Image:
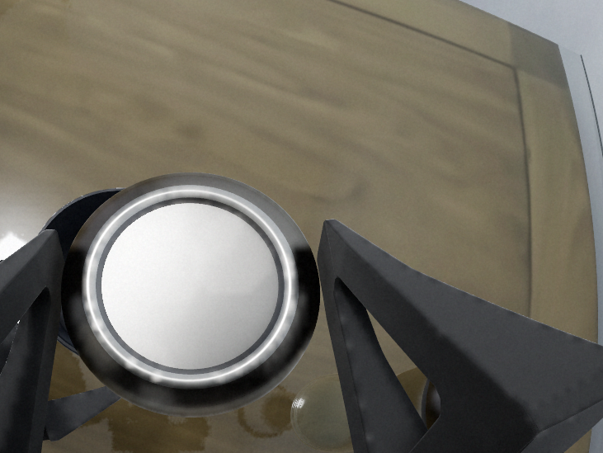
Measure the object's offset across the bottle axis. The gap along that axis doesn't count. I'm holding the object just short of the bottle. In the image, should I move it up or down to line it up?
up
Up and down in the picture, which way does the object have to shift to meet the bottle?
Up
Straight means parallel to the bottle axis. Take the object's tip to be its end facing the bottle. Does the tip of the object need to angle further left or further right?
Further left
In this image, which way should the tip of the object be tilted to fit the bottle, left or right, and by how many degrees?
Left, 5 degrees
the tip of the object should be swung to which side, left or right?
left
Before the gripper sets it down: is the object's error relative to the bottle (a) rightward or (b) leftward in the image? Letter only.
a
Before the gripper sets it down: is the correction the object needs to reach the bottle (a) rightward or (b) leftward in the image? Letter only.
b
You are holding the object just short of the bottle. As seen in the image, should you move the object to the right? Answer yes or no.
No
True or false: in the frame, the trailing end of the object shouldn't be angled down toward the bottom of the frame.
True
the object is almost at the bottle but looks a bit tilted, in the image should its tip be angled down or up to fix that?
its tip should be angled down.
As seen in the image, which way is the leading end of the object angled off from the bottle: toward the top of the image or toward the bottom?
top
